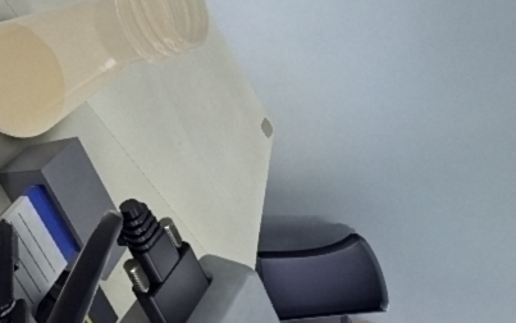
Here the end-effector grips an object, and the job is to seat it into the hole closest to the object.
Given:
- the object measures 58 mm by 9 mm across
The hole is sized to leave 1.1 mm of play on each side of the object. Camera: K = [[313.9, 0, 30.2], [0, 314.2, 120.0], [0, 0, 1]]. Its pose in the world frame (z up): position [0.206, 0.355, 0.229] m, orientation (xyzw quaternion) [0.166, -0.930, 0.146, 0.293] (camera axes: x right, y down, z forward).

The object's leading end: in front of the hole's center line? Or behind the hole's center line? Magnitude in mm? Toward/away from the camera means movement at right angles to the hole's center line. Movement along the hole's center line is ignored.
In front, 2.4 mm

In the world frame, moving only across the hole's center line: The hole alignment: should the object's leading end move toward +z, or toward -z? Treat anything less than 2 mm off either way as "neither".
neither

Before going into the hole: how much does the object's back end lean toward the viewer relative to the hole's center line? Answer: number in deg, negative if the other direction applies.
0.6

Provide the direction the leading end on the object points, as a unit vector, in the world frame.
[-0.59, -0.81, -0.02]

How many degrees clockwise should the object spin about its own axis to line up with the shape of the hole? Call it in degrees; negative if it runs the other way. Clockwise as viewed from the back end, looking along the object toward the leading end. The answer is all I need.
-1.5

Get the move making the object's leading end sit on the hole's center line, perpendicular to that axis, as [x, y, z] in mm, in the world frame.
[-3.1, 2.3, -0.5]

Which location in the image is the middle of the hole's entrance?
(58, 218)

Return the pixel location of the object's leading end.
(54, 217)

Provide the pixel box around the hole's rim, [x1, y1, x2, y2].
[33, 184, 83, 253]

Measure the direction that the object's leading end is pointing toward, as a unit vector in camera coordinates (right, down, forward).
[0.62, -0.49, 0.61]

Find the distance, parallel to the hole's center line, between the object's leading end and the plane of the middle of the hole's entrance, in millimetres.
2.9 mm

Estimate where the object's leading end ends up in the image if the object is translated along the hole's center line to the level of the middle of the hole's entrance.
(56, 214)

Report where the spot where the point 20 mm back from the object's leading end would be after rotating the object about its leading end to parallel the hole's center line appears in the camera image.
(36, 237)
